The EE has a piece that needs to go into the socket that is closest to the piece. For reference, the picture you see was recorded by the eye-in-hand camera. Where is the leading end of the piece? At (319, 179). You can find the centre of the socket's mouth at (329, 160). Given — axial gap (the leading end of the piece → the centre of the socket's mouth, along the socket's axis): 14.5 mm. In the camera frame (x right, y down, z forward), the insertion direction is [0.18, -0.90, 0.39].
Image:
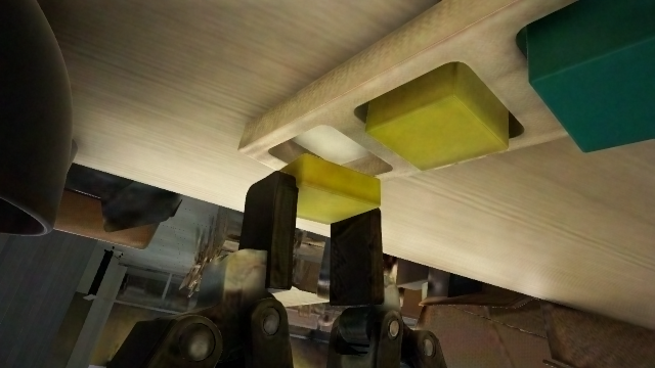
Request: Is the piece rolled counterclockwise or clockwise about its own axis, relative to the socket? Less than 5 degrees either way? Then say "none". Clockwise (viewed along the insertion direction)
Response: Counterclockwise

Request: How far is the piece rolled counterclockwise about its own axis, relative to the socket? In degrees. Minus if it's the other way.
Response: +6

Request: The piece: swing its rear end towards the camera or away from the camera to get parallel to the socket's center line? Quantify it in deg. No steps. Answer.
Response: 0 degrees

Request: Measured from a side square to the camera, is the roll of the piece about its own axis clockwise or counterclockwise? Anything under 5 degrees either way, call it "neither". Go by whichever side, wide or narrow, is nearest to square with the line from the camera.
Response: Clockwise

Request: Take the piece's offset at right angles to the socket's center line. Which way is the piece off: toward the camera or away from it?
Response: Toward the camera, 11.6 mm.

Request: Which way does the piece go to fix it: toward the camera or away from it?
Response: Away from the camera, 11.6 mm.

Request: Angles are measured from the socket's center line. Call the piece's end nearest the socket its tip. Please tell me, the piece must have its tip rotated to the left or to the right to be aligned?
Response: To the right.

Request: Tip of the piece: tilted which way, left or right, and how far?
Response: 8° to the left

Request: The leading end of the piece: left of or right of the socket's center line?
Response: Left

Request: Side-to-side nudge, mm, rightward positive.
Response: 2.3 mm

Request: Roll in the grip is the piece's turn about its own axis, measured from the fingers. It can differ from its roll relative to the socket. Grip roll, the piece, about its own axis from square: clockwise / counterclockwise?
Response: Counterclockwise
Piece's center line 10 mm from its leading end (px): (317, 205)
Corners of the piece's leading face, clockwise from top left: (259, 181), (304, 151), (381, 178), (329, 200)
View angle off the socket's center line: 63 degrees
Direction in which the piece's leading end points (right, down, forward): [0.04, -0.92, 0.38]
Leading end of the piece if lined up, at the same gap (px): (322, 192)
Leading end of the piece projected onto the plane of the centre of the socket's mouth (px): (326, 145)
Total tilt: 8 degrees
